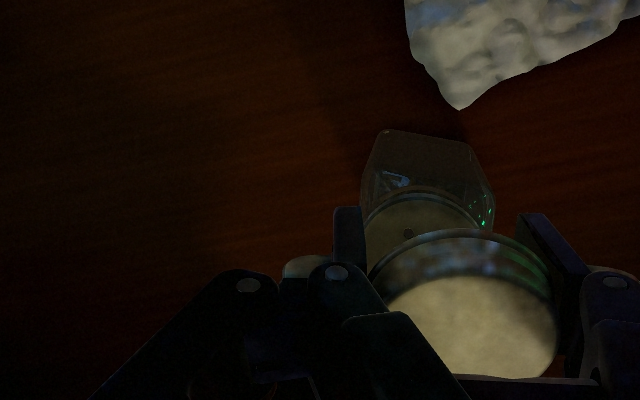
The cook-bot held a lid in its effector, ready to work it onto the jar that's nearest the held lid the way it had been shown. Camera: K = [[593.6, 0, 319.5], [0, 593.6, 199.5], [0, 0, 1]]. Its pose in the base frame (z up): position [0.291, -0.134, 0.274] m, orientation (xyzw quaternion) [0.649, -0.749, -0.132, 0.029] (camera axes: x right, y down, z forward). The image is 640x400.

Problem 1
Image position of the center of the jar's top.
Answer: (421, 267)

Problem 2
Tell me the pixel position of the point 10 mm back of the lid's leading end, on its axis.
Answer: (463, 337)

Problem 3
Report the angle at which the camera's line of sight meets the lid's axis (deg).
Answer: 48°

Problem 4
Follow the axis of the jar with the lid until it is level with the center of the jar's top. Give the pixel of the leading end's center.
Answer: (445, 255)

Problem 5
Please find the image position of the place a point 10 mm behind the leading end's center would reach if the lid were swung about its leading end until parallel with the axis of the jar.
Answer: (460, 322)

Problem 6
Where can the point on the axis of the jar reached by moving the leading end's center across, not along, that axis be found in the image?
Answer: (427, 318)

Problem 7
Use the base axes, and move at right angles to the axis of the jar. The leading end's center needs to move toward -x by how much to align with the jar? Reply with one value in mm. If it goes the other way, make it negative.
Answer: 3

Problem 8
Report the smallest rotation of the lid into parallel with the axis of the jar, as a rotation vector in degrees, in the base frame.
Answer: [-2, 24, 0]

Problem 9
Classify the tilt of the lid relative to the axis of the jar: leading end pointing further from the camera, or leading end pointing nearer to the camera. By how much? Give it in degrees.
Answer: Nearer, 24°

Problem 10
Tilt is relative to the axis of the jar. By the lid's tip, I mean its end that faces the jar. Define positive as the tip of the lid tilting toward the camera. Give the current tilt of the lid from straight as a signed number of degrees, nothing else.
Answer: 24

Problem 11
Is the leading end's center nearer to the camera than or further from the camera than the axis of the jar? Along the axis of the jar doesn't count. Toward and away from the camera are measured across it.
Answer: Nearer

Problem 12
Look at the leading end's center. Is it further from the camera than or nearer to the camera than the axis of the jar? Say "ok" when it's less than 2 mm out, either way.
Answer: Nearer

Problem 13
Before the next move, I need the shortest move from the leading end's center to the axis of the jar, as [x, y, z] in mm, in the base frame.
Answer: [-3.1, 7.2, 0.0]

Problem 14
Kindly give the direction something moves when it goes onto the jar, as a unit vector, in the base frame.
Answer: [0.00, 0.00, -1.00]

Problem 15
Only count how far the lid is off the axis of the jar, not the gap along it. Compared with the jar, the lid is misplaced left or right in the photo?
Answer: Right
